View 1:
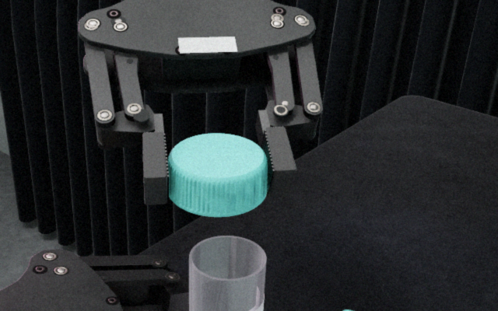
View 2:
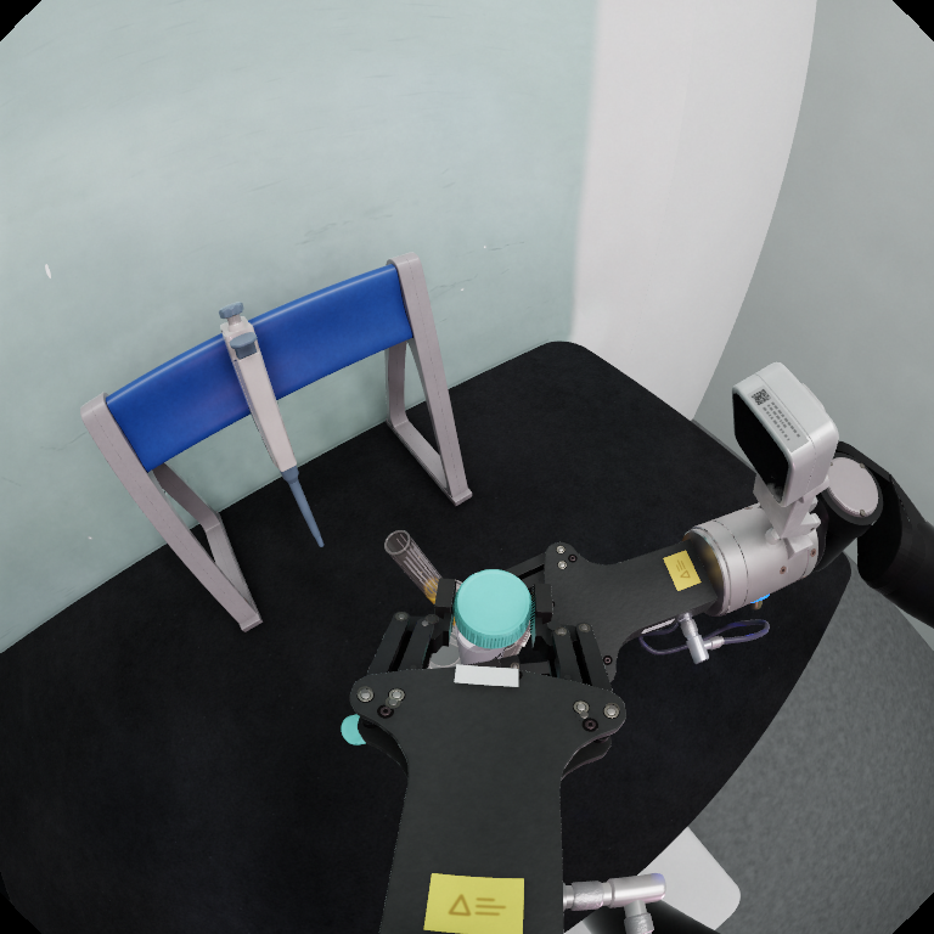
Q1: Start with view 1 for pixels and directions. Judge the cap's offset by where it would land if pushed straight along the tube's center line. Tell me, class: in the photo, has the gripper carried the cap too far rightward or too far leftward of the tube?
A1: It has carried it too far leftward.
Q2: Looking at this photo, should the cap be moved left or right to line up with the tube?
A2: It should be moved right.
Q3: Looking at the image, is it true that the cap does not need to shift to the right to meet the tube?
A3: No
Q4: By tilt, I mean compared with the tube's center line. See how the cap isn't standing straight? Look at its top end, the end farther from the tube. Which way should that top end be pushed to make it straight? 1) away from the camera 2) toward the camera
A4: 1
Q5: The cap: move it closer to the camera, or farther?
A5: Closer
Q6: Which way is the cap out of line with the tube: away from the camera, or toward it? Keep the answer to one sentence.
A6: It is out of line away from the camera.
